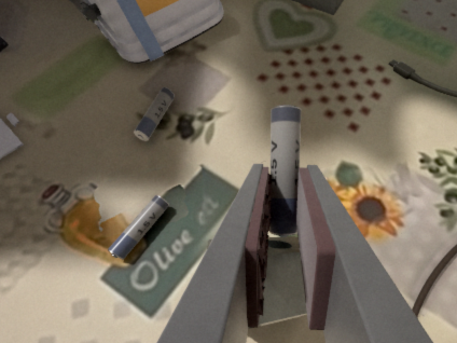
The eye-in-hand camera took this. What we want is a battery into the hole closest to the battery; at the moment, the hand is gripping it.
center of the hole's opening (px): (276, 244)
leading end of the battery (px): (283, 236)
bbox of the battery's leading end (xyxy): [269, 233, 297, 239]
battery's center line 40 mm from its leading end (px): (285, 121)
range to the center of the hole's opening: 9.9 cm
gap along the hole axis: 3 mm
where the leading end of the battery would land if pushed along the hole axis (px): (282, 244)

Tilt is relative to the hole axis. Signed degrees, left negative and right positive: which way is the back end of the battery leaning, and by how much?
-5°

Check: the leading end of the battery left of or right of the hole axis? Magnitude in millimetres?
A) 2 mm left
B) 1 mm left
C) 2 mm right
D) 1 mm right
C

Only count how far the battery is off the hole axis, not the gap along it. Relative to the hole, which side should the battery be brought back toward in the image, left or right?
Left

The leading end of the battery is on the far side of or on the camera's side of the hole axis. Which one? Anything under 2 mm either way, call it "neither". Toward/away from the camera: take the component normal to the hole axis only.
neither
